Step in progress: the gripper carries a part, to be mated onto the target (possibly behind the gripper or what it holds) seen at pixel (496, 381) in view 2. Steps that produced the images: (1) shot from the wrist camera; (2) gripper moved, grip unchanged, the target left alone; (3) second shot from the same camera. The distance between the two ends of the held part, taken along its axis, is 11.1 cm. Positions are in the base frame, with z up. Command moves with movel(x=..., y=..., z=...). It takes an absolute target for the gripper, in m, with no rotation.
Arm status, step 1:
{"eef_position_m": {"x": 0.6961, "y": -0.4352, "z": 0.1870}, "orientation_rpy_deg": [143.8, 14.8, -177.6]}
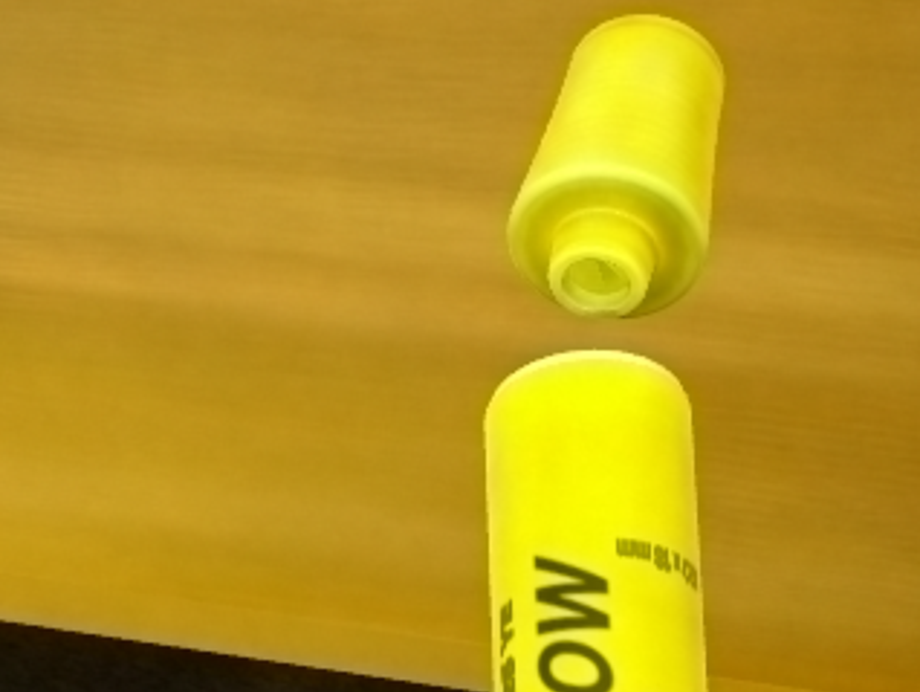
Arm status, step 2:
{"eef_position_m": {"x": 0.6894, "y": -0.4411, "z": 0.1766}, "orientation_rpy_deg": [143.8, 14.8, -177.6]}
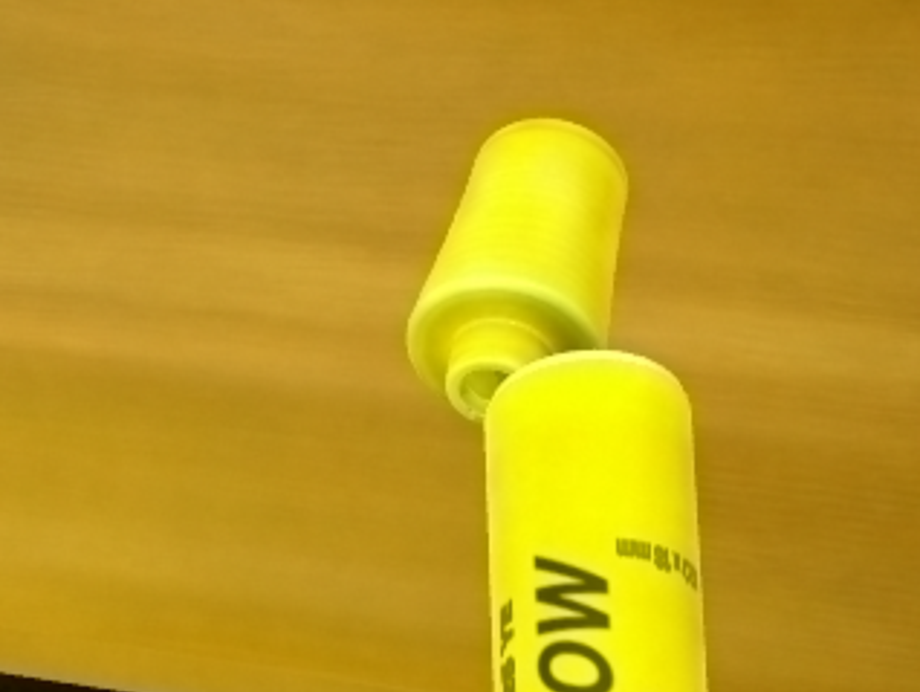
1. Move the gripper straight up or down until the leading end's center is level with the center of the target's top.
movel(x=0.6894, y=-0.4411, z=0.1740)
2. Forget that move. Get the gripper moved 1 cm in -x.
movel(x=0.6794, y=-0.4411, z=0.1766)
